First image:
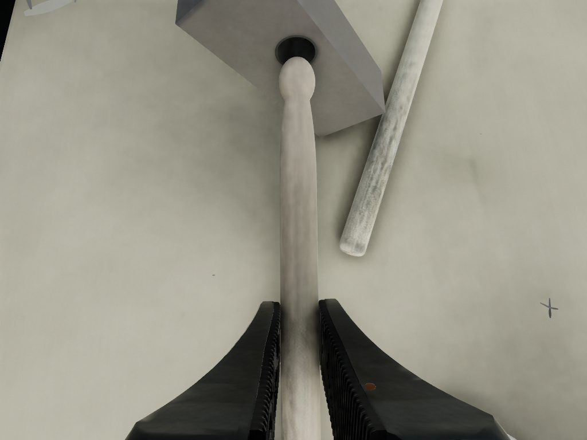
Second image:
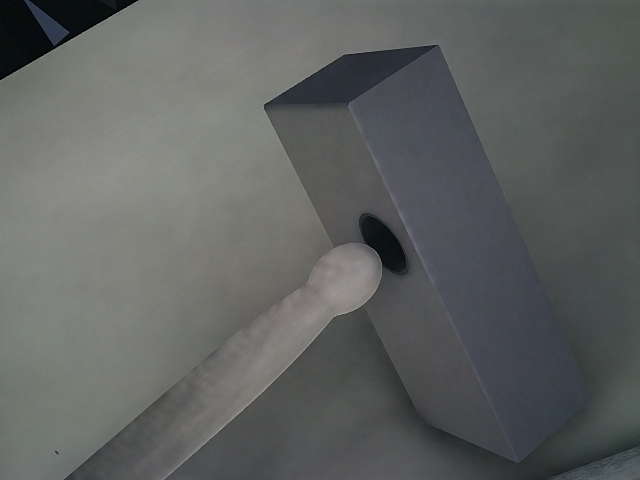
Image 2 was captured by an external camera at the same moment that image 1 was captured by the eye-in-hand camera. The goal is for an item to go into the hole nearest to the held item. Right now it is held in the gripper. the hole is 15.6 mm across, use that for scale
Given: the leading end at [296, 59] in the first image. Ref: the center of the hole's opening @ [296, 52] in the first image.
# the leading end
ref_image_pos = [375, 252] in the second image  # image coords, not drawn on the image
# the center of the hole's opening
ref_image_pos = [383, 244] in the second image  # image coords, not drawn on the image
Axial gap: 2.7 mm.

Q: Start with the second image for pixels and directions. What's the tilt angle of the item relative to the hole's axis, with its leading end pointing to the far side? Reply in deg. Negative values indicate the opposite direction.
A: -9

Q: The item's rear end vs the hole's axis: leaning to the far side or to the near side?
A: far side

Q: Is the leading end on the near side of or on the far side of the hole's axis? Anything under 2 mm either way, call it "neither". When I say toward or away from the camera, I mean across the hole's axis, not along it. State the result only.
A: neither

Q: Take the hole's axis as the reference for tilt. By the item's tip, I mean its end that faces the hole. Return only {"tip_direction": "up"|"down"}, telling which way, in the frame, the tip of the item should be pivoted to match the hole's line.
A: {"tip_direction": "down"}
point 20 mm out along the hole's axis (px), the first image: [297, 94]
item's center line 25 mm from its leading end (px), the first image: [297, 118]
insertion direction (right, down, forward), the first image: [-0.02, -0.96, 0.27]
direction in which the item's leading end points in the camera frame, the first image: [-0.01, -1.00, 0.09]
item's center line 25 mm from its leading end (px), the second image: [296, 321]
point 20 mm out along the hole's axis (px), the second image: [318, 291]
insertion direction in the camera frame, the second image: [0.76, -0.53, 0.37]
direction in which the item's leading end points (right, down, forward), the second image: [0.74, -0.64, 0.21]
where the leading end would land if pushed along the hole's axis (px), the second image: [383, 245]
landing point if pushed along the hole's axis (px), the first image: [296, 53]
